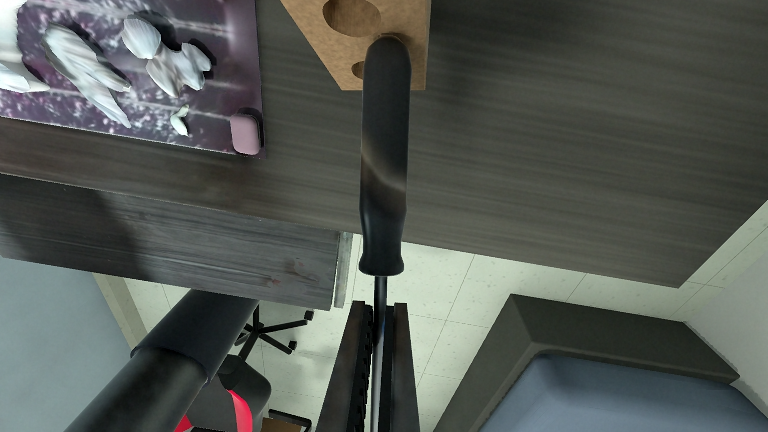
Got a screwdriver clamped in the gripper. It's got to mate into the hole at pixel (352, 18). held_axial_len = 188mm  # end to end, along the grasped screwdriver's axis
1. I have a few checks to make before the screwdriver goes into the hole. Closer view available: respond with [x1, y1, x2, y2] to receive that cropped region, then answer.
[180, 0, 450, 270]
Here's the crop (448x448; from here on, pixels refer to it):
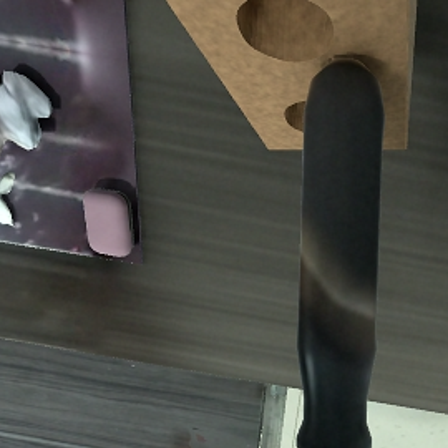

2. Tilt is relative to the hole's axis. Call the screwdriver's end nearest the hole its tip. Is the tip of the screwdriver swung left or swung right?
It's swung left.

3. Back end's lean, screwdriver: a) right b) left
a

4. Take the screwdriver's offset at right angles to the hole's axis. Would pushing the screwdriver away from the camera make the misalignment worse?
Yes

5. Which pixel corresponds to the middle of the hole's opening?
(286, 30)

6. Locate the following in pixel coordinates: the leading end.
(345, 67)

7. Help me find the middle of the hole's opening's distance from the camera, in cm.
11.3 cm

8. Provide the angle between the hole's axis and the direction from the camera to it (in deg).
56.1

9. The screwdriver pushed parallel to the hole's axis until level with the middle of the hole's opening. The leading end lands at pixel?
(346, 65)

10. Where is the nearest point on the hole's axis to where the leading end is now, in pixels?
(286, 32)
